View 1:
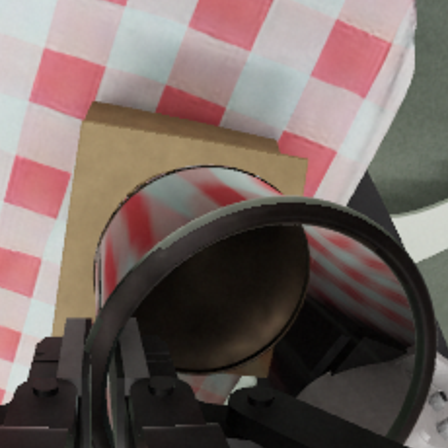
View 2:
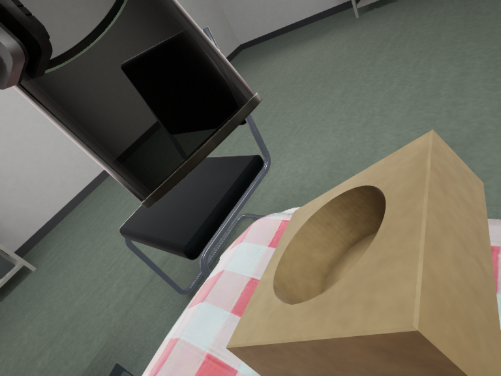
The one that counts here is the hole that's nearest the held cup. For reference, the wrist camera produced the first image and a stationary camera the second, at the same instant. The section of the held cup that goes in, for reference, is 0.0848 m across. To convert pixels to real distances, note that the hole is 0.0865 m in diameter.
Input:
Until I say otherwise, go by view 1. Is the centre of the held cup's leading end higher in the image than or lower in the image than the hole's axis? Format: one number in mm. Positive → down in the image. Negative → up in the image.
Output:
-5

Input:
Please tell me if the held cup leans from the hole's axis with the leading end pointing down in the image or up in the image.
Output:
Up

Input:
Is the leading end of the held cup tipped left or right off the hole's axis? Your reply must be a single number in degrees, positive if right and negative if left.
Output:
1

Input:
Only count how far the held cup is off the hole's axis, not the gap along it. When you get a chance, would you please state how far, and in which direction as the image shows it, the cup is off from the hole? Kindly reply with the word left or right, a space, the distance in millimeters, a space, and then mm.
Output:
left 8 mm
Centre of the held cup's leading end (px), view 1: [204, 272]
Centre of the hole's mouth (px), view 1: [185, 251]
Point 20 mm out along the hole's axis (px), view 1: [192, 257]
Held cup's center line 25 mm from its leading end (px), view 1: [217, 294]
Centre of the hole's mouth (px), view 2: [323, 240]
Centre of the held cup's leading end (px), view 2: [204, 153]
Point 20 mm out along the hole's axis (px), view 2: [299, 218]
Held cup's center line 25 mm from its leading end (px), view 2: [170, 118]
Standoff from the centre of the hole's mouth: 85 mm
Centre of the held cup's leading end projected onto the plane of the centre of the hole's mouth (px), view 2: [315, 252]
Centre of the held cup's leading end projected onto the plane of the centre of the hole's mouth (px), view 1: [171, 242]

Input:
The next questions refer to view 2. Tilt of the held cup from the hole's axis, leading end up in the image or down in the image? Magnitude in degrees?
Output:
Down, 4 deg
